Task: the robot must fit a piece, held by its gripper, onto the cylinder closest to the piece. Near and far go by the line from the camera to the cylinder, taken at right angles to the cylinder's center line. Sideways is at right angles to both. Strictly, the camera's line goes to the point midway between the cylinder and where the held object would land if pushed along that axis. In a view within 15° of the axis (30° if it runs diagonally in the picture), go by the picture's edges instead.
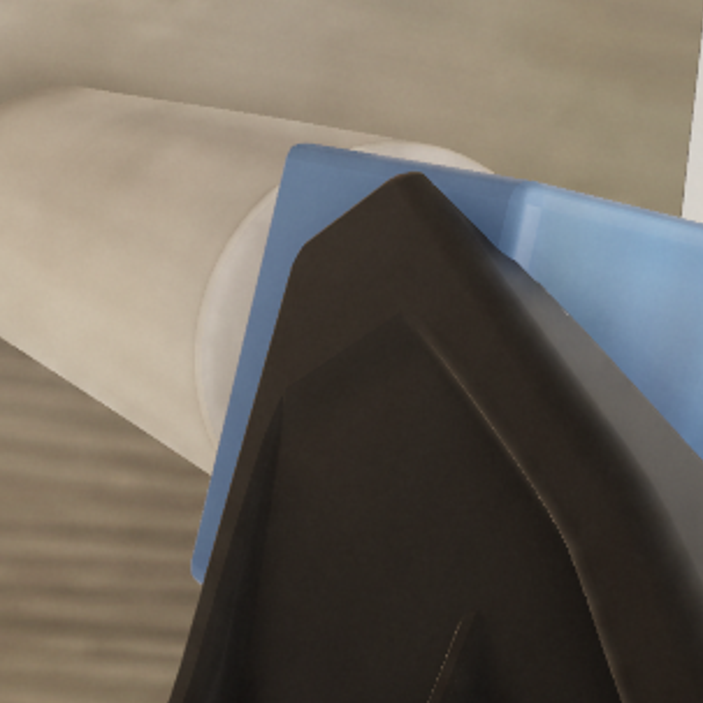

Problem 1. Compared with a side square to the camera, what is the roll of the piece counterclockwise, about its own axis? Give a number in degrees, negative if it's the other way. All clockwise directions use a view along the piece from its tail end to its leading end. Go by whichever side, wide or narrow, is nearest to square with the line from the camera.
+9
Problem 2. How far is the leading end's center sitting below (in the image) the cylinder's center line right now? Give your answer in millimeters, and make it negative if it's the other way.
+2.0
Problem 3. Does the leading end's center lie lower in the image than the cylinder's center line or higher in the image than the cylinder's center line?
Lower
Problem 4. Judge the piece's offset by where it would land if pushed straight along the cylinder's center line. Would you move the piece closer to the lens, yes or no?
No
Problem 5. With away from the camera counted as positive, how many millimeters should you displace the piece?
4.0 mm
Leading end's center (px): (444, 396)
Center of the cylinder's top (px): (392, 343)
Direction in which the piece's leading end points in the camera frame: [-0.45, -0.03, 0.89]
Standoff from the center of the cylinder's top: 17.6 mm
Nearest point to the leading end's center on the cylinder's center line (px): (506, 386)
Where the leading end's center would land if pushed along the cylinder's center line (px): (336, 351)
